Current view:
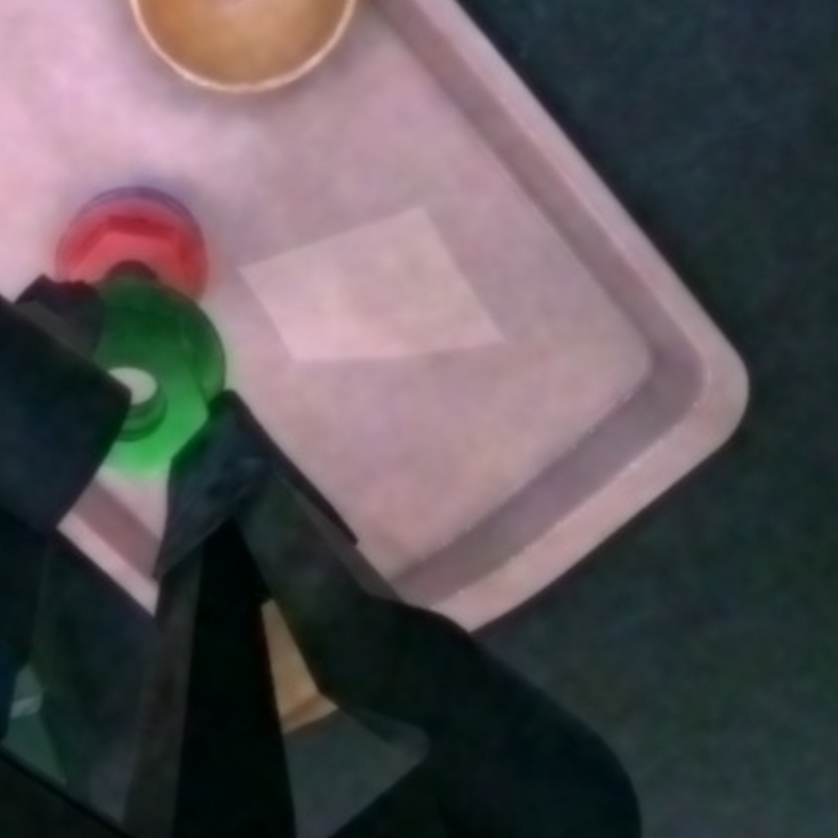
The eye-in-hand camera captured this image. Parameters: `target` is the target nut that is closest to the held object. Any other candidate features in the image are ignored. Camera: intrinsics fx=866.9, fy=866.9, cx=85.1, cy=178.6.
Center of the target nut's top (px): (131, 289)
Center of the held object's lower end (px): (126, 367)
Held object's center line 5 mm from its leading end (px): (126, 380)
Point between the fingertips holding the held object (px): (134, 363)
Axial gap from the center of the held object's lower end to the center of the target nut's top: 32 mm
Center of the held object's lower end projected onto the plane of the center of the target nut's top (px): (126, 297)

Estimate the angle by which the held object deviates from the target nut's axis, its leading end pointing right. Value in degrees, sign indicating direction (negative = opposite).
0

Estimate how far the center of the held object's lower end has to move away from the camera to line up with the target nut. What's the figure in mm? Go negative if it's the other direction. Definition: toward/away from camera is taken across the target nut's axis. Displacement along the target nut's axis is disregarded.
-2

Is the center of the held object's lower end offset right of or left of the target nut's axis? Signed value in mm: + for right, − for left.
-1

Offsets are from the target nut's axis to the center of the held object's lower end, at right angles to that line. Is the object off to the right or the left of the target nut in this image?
The left
